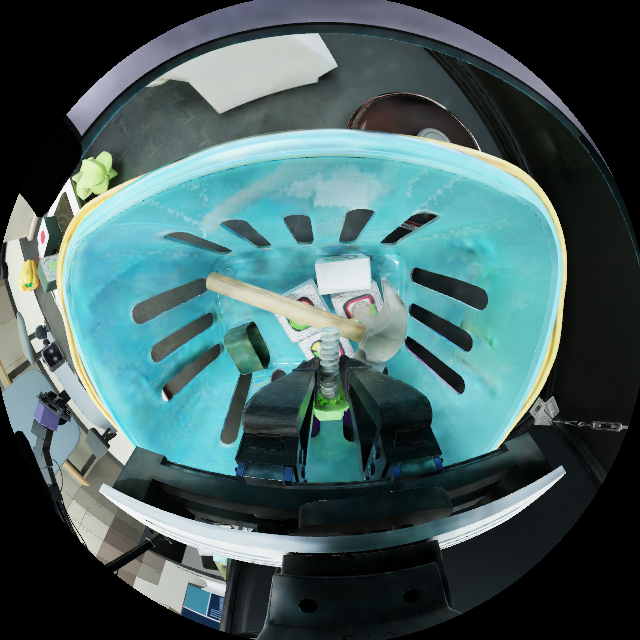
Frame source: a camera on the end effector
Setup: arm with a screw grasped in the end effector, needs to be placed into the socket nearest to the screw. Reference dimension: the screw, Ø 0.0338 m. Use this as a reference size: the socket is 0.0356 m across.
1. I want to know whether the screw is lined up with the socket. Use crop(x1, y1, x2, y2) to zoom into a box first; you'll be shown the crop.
crop(170, 240, 450, 520)
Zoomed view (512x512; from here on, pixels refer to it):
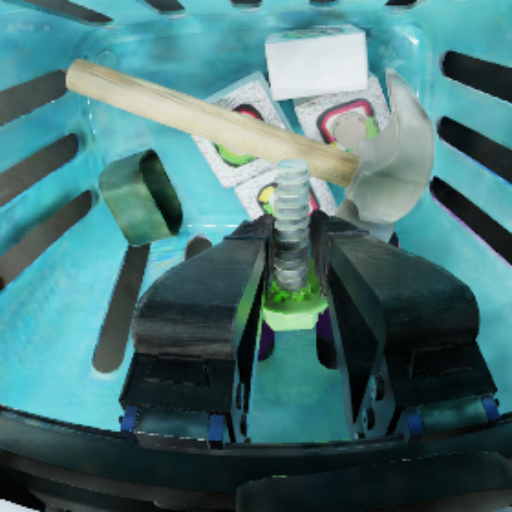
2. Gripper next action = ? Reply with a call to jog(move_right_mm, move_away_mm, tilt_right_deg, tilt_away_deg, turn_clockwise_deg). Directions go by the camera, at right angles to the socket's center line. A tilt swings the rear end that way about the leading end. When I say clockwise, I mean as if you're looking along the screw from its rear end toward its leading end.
jog(6.1, 18.0, 0, -2, 0)
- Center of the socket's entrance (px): (303, 361)
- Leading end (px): (290, 309)
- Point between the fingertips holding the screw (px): (292, 222)
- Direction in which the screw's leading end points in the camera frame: [0.01, 0.95, 0.32]
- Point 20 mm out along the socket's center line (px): (304, 335)
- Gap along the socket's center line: 54 mm
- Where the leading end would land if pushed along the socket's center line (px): (290, 390)
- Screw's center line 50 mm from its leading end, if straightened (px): (291, 192)
